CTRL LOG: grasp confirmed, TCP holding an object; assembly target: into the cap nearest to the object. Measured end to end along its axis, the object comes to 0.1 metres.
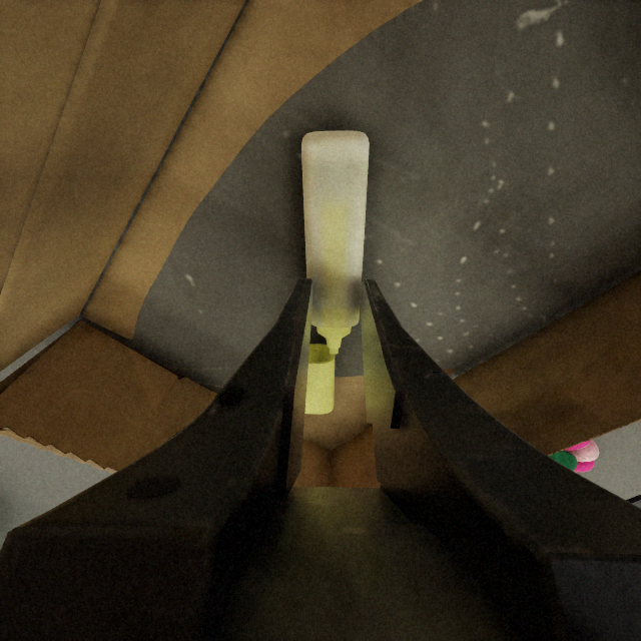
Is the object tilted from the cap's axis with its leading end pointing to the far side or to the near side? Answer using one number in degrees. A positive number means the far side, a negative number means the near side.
1
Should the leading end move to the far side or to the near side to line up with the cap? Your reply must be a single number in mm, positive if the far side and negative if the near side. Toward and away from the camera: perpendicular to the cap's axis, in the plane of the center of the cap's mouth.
2.3
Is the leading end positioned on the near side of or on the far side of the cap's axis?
near side
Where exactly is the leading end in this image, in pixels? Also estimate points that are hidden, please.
[333, 353]
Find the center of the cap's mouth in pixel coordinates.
[312, 353]
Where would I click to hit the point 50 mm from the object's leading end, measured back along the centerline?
[334, 266]
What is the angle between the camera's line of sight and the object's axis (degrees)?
47 deg
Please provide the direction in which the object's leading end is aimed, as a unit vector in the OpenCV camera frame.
[0.02, 0.79, 0.61]
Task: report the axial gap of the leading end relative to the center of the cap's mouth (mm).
1.8 mm
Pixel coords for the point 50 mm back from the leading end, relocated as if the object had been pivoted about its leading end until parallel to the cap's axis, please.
[334, 265]
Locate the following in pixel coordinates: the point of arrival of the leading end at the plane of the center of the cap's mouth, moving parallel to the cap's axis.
[333, 355]
